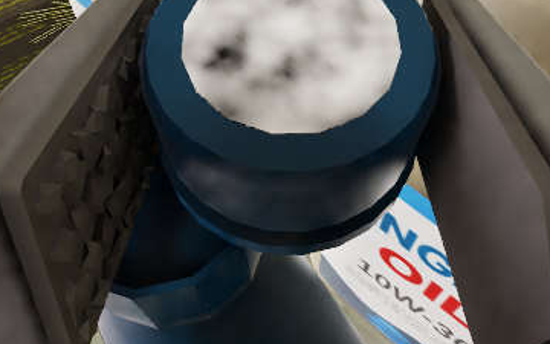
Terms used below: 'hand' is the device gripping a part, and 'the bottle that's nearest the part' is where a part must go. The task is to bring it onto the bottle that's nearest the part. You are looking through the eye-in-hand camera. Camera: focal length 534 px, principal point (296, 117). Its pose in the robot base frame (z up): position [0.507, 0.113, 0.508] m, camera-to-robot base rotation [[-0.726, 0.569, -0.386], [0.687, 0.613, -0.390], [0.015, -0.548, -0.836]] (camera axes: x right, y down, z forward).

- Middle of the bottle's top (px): (154, 187)
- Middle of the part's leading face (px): (288, 131)
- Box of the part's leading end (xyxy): [162, 33, 413, 255]
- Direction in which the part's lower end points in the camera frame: [-0.03, 0.50, 0.87]
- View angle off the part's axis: 28.4°
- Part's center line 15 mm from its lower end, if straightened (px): (289, 77)
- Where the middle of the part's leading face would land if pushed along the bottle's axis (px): (288, 146)

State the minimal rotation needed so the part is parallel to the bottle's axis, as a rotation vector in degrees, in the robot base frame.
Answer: [3, -2, 0]

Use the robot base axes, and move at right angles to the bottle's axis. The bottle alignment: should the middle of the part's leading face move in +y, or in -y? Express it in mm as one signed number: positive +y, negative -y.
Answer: -9

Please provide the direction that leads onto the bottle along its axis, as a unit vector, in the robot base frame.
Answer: [0.00, 0.00, -1.00]

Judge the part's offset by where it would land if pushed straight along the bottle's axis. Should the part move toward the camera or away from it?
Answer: toward

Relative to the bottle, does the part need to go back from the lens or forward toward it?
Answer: Forward toward the lens, 2 mm.

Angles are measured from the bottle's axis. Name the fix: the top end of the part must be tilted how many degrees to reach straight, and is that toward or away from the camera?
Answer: 3.5 degrees away from the camera

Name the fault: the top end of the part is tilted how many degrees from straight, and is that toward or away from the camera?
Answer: 3.5 degrees toward the camera
